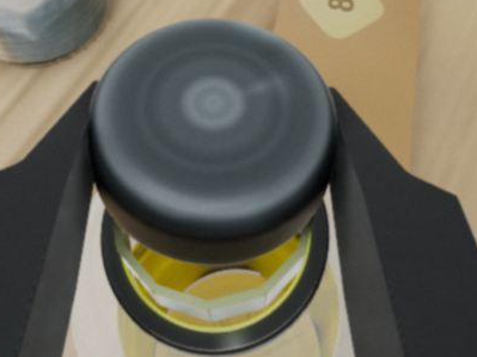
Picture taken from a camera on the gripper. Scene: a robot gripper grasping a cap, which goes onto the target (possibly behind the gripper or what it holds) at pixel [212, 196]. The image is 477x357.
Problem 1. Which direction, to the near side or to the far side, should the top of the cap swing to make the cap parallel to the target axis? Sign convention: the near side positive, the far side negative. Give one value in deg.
7.2

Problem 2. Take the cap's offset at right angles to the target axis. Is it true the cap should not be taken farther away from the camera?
Yes

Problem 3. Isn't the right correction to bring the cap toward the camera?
Yes

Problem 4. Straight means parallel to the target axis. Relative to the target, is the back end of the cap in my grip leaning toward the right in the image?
Yes

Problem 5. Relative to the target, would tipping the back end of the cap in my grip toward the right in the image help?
No

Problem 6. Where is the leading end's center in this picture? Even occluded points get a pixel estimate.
(211, 146)

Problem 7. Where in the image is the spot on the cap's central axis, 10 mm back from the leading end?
(212, 114)

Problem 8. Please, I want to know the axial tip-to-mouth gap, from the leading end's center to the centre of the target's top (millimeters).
3 mm

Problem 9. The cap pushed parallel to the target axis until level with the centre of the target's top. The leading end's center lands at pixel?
(212, 154)

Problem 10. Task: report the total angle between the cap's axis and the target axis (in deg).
8.8 degrees
